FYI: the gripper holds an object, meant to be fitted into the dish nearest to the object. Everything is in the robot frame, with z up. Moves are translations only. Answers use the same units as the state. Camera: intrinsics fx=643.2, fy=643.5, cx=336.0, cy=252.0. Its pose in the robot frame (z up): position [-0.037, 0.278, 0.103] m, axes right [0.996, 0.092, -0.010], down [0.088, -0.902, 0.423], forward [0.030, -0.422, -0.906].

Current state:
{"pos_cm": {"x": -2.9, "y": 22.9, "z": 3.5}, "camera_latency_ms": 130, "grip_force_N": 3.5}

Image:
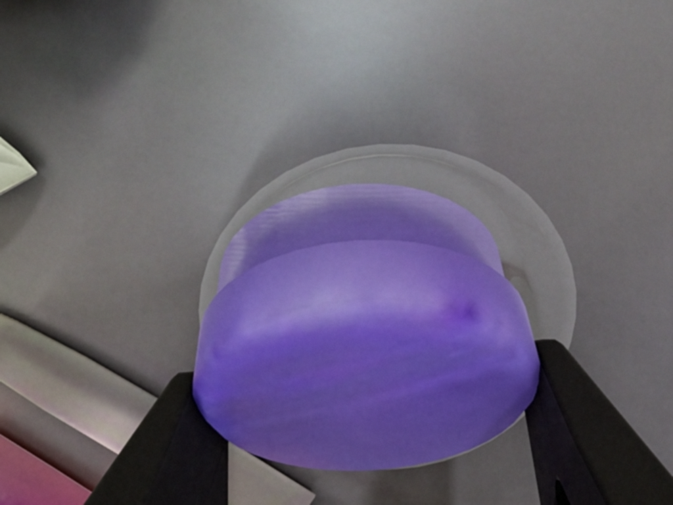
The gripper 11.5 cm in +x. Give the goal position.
{"x": 8.6, "y": 22.9, "z": 3.5}

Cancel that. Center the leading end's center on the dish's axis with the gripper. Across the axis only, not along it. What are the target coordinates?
{"x": -2.3, "y": 21.6, "z": 3.5}
